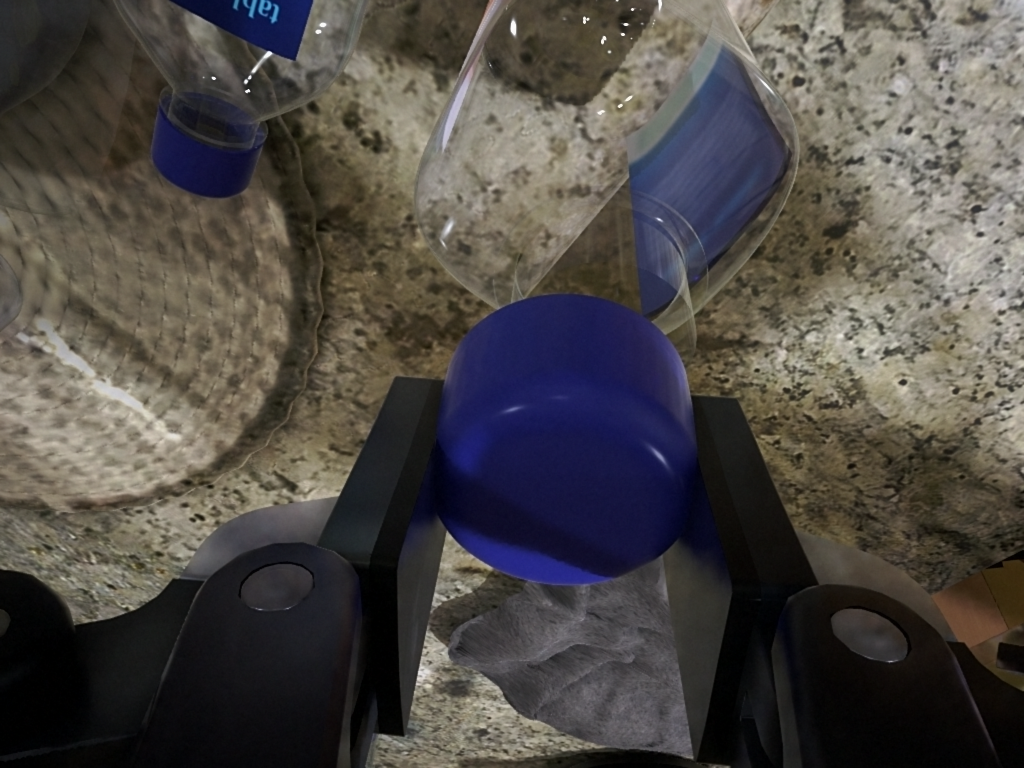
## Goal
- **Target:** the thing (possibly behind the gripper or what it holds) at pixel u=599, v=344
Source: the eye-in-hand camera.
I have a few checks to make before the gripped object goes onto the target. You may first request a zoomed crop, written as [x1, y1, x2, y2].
[370, 220, 770, 620]
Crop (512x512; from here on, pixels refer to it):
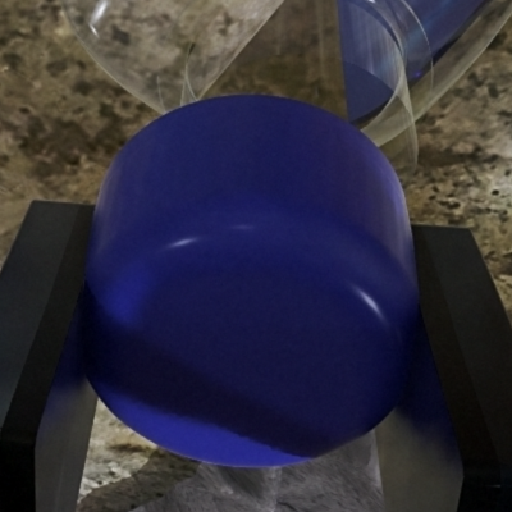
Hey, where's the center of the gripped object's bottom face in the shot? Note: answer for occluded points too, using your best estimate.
(249,228)
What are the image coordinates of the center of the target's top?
(294,159)
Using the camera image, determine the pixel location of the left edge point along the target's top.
(172,157)
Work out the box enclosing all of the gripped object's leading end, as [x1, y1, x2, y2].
[96, 92, 406, 339]
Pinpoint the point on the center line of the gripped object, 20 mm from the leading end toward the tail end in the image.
(244,370)
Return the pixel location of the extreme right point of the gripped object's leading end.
(406,230)
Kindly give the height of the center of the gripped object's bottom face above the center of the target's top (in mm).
8 mm
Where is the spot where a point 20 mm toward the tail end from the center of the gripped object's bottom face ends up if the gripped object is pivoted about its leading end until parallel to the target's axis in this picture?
(243,381)
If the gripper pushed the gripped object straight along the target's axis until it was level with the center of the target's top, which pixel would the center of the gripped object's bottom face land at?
(251,180)
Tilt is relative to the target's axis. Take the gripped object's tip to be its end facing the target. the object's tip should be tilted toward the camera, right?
yes
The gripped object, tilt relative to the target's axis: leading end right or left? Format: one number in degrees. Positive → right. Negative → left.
0
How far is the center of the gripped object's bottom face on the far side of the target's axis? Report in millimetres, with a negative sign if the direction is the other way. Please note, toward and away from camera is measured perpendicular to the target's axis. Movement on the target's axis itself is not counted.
3
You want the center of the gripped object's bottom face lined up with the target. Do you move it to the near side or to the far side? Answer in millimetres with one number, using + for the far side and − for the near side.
-3
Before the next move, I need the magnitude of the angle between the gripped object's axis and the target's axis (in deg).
4°
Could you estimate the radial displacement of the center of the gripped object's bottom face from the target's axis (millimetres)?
5 mm
